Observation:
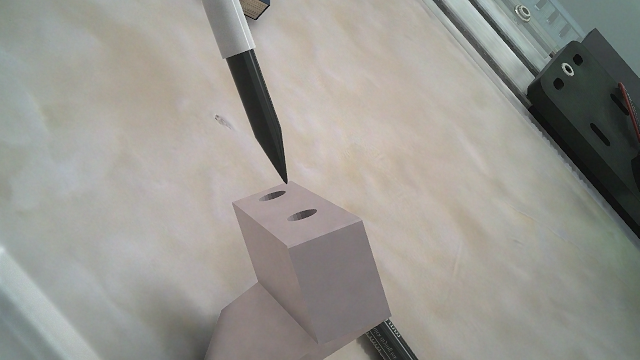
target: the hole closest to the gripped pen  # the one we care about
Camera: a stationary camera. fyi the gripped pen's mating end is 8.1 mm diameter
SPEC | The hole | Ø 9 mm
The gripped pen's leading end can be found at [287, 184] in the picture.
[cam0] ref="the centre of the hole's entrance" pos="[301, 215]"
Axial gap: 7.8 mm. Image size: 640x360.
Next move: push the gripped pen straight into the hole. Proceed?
Not yet. Tilt the gripped pen's rear end 2° to the right and 4° nearer to the camera, pivoting on its leading end. Shift the gripped pen 0.0014 m to the right and 0.0093 m nearer to the camera. Then guide it straight in.
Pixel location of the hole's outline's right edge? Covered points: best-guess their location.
[317, 210]
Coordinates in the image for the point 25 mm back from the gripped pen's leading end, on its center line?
[257, 103]
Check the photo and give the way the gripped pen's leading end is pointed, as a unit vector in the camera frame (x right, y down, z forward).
[0.33, 0.93, 0.15]
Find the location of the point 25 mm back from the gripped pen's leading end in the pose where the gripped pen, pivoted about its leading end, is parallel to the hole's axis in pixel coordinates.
[260, 102]
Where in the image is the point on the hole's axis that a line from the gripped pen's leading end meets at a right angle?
[293, 189]
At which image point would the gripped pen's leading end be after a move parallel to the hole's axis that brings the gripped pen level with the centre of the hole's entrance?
[295, 209]
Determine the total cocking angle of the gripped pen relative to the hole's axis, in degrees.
4
